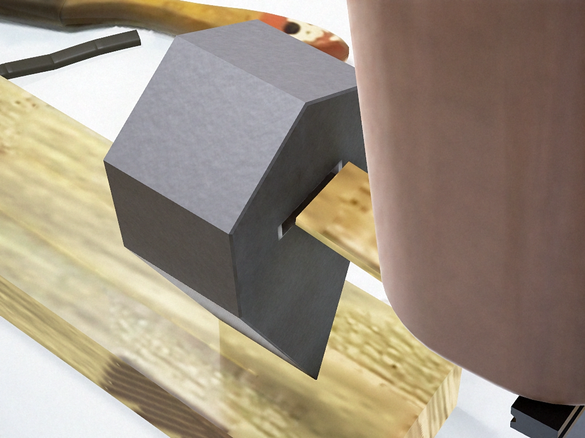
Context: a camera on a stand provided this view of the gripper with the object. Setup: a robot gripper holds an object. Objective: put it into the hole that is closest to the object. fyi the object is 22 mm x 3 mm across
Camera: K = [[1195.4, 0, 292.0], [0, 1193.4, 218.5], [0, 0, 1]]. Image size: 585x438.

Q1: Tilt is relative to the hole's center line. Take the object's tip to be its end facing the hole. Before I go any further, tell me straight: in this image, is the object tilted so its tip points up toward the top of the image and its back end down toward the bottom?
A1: Yes
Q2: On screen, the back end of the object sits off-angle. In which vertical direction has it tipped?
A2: Down
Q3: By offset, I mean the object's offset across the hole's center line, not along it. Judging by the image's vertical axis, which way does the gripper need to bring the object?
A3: Down
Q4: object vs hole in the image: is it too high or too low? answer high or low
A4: high
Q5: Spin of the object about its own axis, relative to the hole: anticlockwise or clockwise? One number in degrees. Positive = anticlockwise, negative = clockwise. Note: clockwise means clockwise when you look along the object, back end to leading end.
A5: 1
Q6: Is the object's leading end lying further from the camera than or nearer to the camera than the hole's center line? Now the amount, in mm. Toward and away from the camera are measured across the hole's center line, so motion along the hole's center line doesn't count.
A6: Nearer, 1.0 mm
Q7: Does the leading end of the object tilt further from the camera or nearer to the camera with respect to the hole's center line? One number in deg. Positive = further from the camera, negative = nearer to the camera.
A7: -6
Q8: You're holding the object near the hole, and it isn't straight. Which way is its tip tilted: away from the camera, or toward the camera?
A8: toward
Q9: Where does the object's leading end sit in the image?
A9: (322, 192)
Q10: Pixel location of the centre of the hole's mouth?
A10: (310, 199)
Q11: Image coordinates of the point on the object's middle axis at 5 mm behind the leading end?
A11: (338, 203)
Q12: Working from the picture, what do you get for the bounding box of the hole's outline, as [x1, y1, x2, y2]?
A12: [281, 163, 338, 236]
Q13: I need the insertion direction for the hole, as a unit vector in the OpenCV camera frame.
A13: [-0.80, -0.46, 0.39]
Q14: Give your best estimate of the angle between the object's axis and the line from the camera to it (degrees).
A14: 74°
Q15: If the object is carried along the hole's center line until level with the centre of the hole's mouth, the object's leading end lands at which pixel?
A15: (315, 188)
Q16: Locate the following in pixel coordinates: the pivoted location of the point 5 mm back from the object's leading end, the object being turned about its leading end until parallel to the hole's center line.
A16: (338, 201)
